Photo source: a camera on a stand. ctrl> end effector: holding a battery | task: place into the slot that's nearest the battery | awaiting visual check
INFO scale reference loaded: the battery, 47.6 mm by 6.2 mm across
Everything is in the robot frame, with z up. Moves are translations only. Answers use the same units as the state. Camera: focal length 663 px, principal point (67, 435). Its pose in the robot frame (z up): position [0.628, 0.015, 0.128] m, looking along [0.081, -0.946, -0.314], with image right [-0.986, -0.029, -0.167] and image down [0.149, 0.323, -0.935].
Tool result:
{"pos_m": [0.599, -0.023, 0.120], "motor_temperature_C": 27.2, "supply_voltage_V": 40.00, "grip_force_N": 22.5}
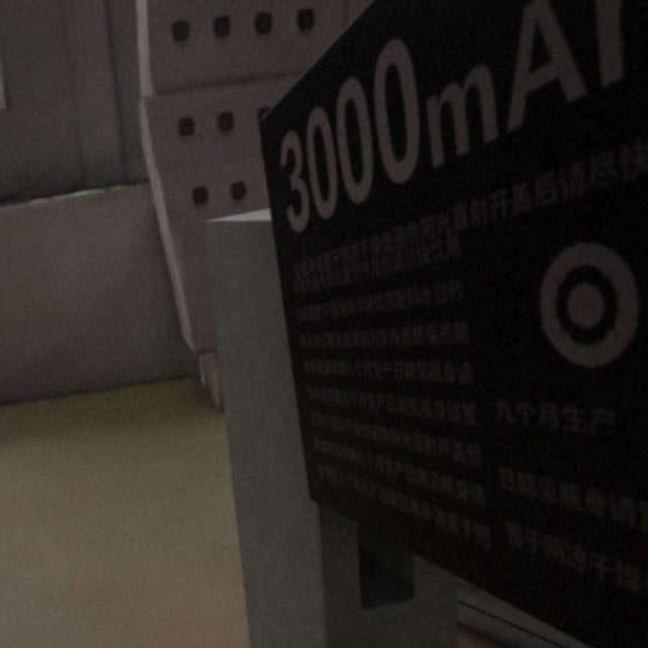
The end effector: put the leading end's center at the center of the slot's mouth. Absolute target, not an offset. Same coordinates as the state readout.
[0.587, -0.030, 0.096]

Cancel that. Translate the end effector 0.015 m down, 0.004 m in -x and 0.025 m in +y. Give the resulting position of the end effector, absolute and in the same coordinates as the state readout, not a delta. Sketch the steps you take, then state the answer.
Now at [0.599, -0.023, 0.120]
Move by [-0.004, 0.025, -0.015]
x: 0.599 - 0.004 = 0.595
y: -0.023 + 0.025 = 0.002
z: 0.120 - 0.015 = 0.105
Final answer: [0.595, 0.002, 0.105]
